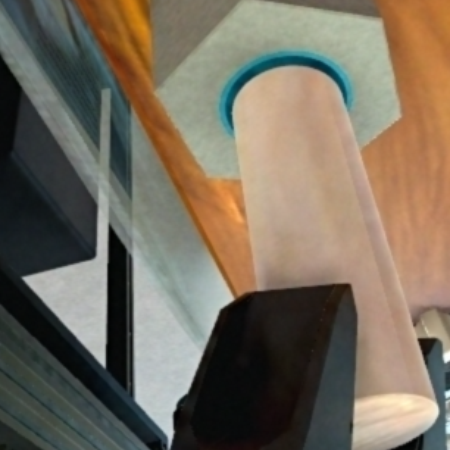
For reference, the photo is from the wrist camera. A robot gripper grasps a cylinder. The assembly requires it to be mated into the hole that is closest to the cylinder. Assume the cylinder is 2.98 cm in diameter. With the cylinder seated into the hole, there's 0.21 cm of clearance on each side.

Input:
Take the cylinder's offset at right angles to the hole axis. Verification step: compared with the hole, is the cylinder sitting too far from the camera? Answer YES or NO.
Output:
NO
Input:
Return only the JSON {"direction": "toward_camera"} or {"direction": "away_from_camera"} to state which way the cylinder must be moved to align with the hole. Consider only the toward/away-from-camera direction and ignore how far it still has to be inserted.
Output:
{"direction": "away_from_camera"}
